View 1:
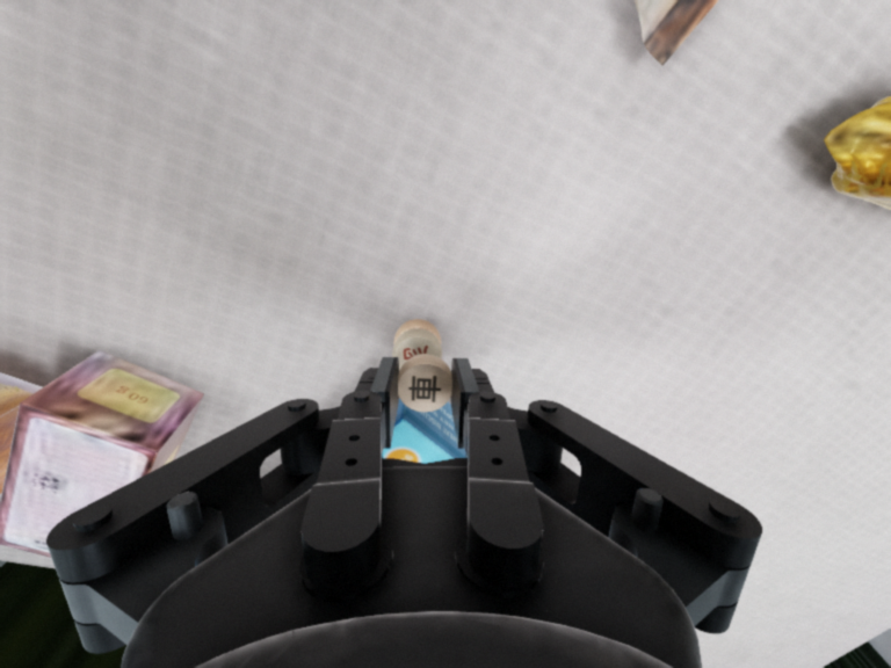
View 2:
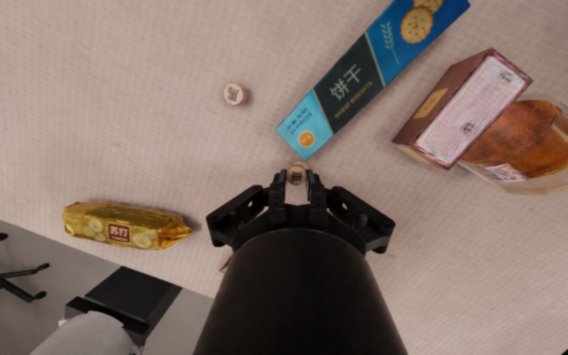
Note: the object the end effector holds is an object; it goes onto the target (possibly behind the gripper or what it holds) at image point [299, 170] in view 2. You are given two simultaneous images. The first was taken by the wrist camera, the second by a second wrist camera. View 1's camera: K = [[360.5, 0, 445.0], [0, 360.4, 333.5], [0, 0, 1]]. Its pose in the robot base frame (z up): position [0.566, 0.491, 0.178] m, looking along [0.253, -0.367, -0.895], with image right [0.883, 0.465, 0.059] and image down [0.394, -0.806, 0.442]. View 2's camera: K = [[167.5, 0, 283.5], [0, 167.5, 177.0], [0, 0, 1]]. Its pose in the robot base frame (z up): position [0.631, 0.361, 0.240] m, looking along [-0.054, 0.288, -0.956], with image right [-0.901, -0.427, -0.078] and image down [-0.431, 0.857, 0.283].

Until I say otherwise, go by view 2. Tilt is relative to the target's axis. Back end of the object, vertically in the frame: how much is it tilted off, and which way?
5°, down
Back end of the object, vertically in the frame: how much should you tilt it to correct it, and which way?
5°, up
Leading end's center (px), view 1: (425, 377)
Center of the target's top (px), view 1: (417, 358)
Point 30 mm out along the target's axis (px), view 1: (416, 394)
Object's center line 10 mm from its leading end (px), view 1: (425, 388)
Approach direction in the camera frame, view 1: [-0.06, -0.44, 0.89]
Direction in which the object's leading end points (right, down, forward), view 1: [-0.04, -0.35, 0.93]
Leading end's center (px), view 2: (296, 173)
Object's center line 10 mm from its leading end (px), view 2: (296, 176)
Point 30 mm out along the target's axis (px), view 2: (299, 176)
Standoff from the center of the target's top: 16.6 mm
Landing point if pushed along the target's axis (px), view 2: (296, 170)
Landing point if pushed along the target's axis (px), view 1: (424, 359)
